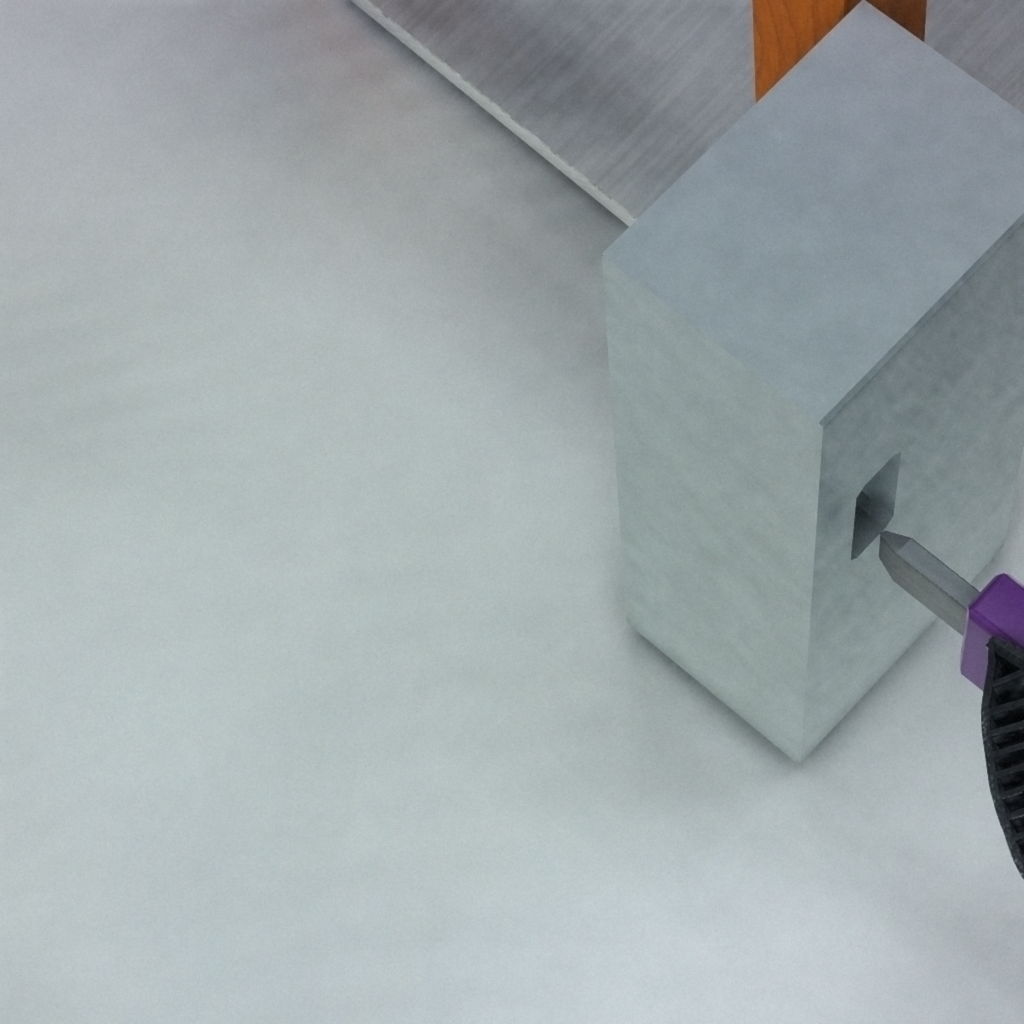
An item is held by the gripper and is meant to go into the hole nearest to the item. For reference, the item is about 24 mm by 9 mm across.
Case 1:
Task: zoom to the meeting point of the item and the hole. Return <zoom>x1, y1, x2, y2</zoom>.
<zoom>734, 370, 1024, 660</zoom>
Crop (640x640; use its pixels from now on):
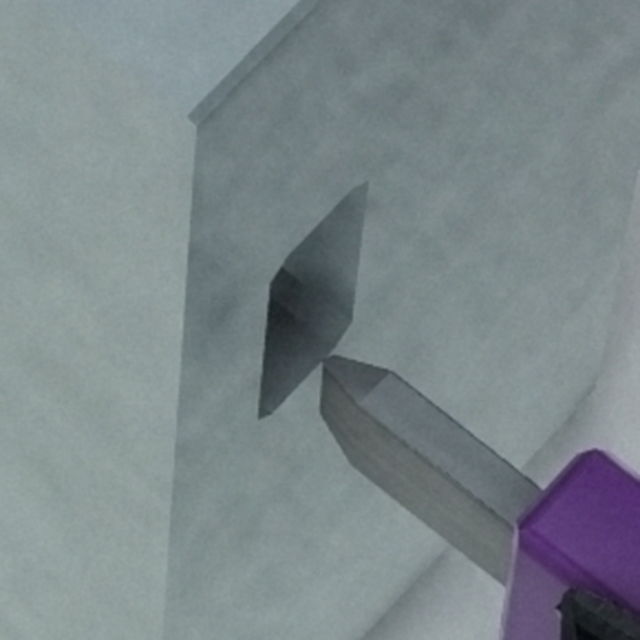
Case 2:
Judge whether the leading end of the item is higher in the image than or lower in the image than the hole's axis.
Lower
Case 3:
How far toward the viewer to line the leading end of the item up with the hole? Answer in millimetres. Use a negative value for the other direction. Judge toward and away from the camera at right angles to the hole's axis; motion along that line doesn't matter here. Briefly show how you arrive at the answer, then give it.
Leading end at (324, 381), hole at (312, 303)
Gap along the axis ≈ 4.9 mm
Pushed straight in, it lands at (267, 336)
Its miss has a component of 14.5 px toward the viewer
Scale that way ≈ 3.72 px/mm
Offset = 14.5 / 3.72 = 3.9 mm
So: -3.9
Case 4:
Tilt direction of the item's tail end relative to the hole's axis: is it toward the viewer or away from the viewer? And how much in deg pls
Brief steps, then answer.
Leading end at (324, 381)
20 mm back along its center line: (562, 569)
If it were straight, that would be at (562, 568)
The difference has a component of 0.0 px toward the viewer
At about 3.03 px/mm, that's 0.0 / 3.03 = 0.0 mm
Its tail end leans asin(0.0 / 20) = 0° that way
So: 0°
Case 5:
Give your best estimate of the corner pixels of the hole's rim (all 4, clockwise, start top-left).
(370, 170), (350, 331), (256, 430), (270, 273)
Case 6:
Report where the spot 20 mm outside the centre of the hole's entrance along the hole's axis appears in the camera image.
(547, 487)
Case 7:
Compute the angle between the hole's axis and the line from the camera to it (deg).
76°
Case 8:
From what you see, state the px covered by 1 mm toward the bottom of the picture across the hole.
15.2
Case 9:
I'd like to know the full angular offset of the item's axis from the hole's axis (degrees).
0°
